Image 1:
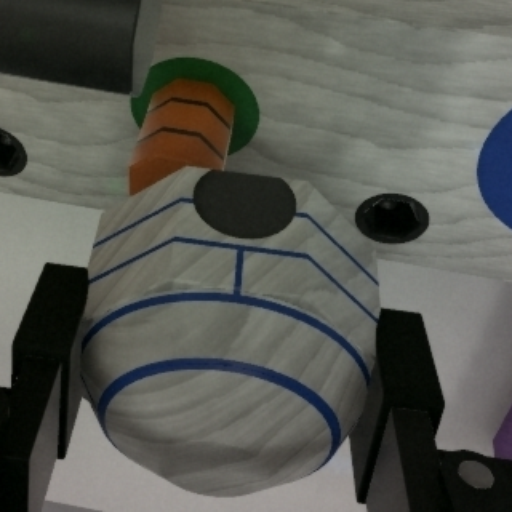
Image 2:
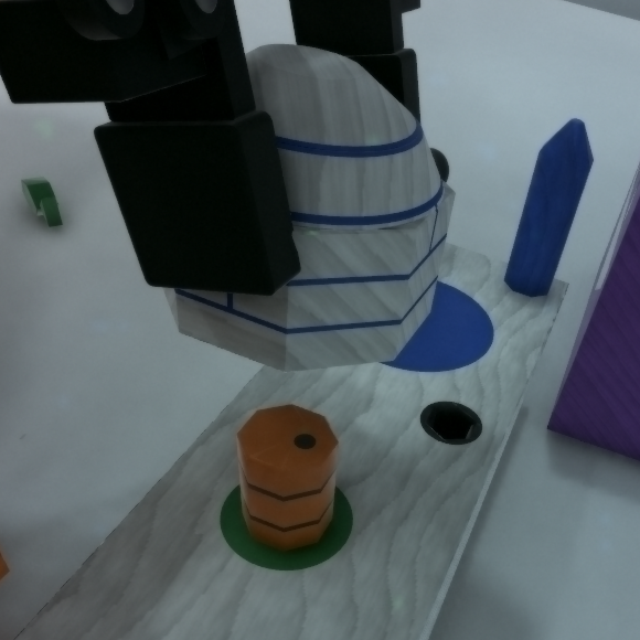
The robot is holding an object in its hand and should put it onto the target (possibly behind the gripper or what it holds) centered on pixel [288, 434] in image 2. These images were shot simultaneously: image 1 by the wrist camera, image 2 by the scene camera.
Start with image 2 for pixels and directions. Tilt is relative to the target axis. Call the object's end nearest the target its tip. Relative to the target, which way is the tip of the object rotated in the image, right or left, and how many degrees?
Left, 2 degrees
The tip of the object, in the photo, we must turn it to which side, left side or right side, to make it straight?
right
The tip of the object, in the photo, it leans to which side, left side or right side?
left
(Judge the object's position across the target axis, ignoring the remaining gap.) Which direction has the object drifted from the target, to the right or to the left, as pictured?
It has drifted to the right.
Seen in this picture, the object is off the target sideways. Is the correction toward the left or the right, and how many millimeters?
Toward the left, 1.3 mm
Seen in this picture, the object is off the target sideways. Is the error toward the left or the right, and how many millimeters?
Toward the right, 1.3 mm
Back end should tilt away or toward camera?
toward
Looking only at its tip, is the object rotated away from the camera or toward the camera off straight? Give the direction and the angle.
Toward the camera, 3°
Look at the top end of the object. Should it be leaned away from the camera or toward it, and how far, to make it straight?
Toward the camera, 3 degrees
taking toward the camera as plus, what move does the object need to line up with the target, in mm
+12.6 mm
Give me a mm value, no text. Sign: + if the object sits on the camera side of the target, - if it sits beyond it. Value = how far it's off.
-12.6
